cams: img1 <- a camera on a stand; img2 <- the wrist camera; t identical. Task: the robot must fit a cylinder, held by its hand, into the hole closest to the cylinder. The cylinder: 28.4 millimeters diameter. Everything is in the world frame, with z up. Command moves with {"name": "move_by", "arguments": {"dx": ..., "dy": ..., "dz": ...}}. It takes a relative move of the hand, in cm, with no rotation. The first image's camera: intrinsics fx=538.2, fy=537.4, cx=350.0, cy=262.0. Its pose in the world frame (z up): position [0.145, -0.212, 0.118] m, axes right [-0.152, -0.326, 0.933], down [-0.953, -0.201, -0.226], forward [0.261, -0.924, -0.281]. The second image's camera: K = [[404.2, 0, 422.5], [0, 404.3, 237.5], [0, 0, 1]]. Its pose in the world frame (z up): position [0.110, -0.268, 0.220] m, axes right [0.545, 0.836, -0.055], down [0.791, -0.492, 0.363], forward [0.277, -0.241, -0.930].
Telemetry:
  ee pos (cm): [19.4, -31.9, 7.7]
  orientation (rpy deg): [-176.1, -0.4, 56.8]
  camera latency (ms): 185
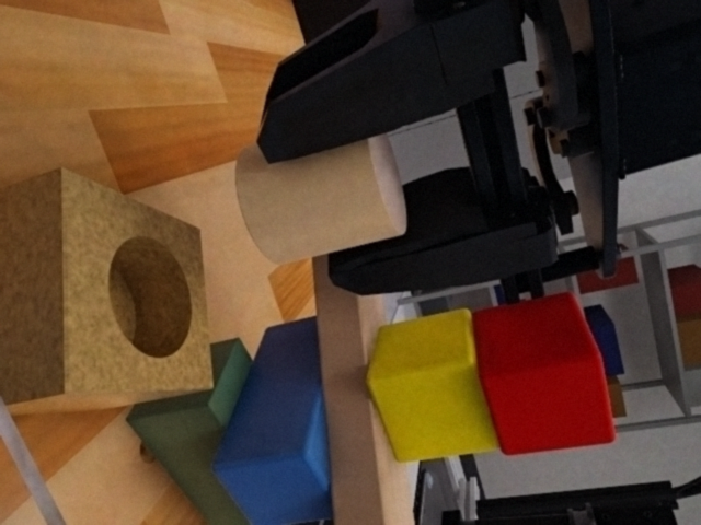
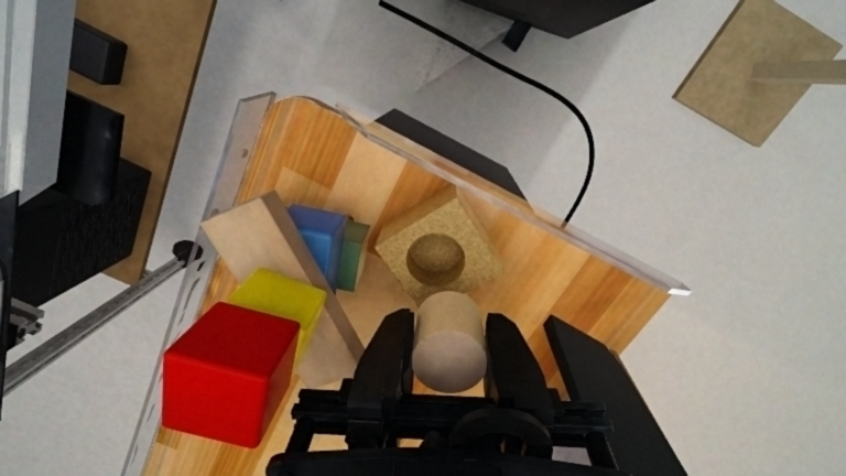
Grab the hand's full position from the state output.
[19.4, -31.9, 7.7]

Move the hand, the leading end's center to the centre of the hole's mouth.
{"name": "move_by", "arguments": {"dx": -1.5, "dy": 0.2, "dz": -3.1}}
